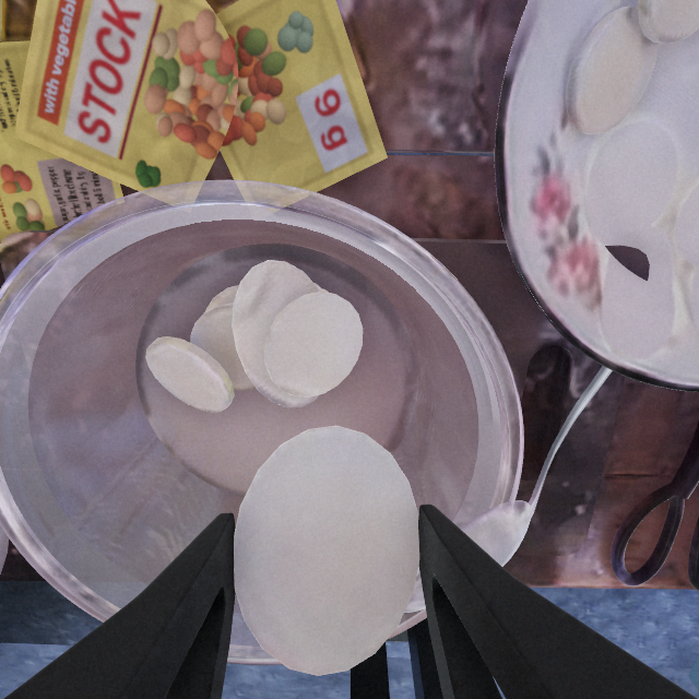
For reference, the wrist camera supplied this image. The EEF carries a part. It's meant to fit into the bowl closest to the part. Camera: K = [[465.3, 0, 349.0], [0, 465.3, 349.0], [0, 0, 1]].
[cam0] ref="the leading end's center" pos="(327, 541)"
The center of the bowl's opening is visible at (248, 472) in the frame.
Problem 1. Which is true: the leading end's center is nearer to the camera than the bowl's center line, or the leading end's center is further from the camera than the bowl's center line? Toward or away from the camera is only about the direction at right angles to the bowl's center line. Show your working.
Leading end at (327, 541), bowl at (248, 472)
Gap along the axis ≈ 41.9 mm
Pushed straight in, it lands at (333, 445)
Its miss has a component of 42.6 px nearer to the camera
Scale that way ≈ 2.65 px/mm
Offset = 42.6 / 2.65 = 16.1 mm
=> nearer

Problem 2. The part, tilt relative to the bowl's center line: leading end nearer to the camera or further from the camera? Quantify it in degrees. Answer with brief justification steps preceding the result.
Leading end at (327, 541)
10 mm back along its center line: (330, 556)
If it were straight, that would be at (325, 576)
The difference has a component of 16.4 px nearer to the camera
At about 3.68 px/mm, that's 16.4 / 3.68 = 4.5 mm
Its rear end leans asin(4.5 / 10) = 27° that way, so its leading end points further from the camera
=> further, 27 degrees

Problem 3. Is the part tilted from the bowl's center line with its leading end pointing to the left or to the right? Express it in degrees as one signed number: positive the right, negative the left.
-1

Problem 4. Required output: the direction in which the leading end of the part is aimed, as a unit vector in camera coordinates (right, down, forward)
[-0.12, 0.09, 0.99]

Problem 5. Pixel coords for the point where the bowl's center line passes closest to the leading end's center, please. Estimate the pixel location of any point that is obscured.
(213, 575)
